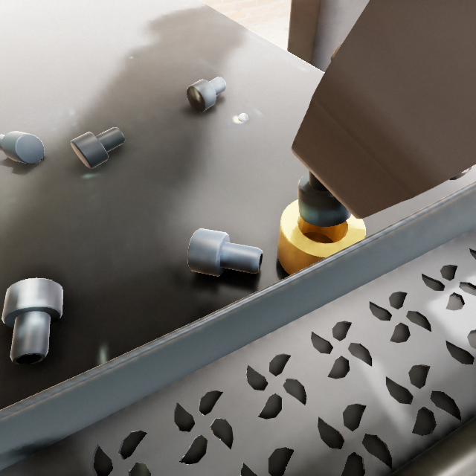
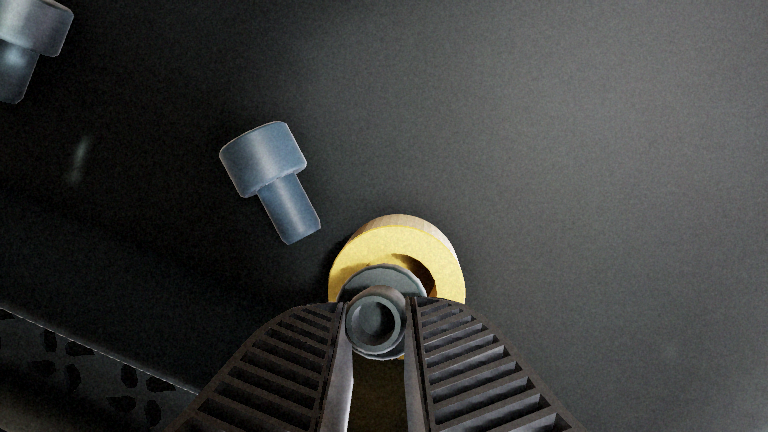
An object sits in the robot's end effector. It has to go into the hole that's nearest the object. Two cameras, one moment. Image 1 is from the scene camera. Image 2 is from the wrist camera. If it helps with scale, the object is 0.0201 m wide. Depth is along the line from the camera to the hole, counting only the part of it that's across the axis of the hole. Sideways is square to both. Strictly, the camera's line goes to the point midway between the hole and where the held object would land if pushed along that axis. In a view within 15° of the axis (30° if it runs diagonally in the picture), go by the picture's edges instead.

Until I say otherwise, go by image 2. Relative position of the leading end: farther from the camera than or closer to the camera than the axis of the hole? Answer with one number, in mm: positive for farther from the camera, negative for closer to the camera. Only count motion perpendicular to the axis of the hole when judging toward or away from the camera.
+1
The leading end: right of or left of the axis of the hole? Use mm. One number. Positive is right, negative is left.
-2
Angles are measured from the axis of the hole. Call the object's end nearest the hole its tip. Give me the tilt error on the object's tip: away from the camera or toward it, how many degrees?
Away from the camera, 11°
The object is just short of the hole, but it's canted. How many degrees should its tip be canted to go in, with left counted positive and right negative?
+3°
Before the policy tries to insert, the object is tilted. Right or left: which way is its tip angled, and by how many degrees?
Right, 3 degrees
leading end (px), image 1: (324, 211)
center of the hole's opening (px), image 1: (322, 223)
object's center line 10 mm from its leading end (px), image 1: (325, 190)
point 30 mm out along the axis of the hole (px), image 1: (339, 166)
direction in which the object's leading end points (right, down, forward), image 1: [0.19, 0.70, 0.69]
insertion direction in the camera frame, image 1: [0.04, 0.61, 0.79]
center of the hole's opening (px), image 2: (395, 294)
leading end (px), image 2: (385, 305)
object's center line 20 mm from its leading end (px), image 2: (378, 316)
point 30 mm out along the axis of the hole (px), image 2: (389, 335)
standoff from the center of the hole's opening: 10 mm
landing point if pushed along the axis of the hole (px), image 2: (387, 294)
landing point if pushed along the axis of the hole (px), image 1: (320, 226)
